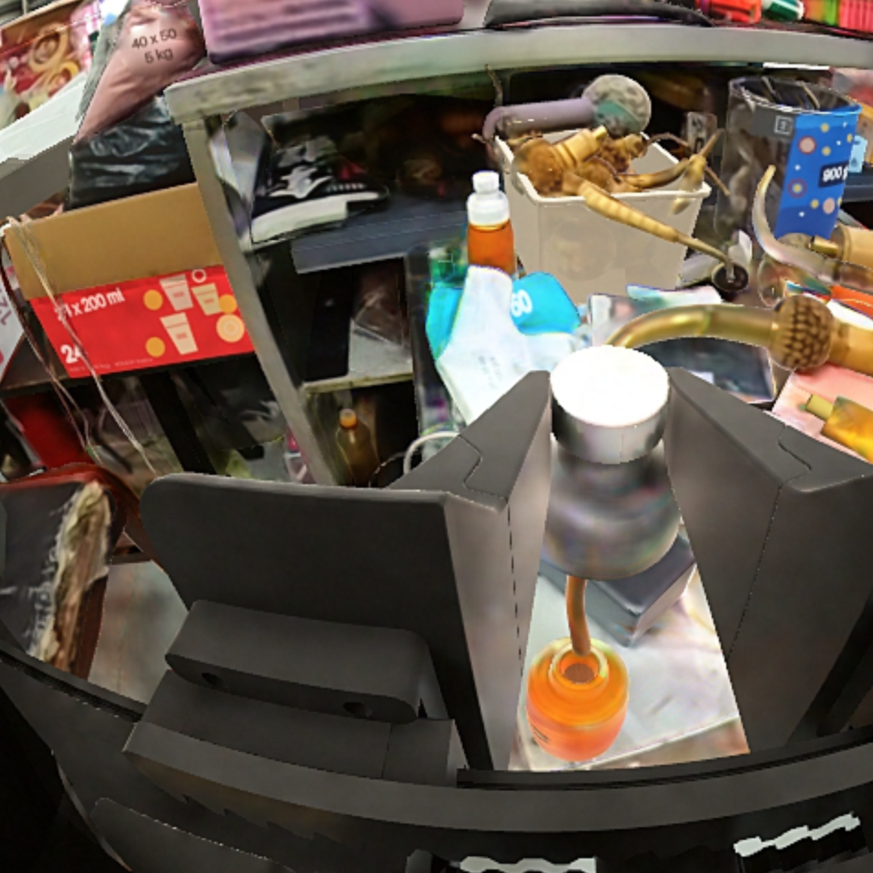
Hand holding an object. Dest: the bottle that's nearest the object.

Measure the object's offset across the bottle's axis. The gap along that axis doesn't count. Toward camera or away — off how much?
2 mm away from the camera.
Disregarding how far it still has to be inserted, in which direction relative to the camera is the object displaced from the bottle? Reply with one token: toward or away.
away
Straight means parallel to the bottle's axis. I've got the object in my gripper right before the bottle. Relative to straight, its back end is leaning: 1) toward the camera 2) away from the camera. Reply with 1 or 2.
2
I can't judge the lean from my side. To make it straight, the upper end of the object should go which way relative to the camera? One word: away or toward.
toward
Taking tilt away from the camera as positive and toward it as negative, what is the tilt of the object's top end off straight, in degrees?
+2°
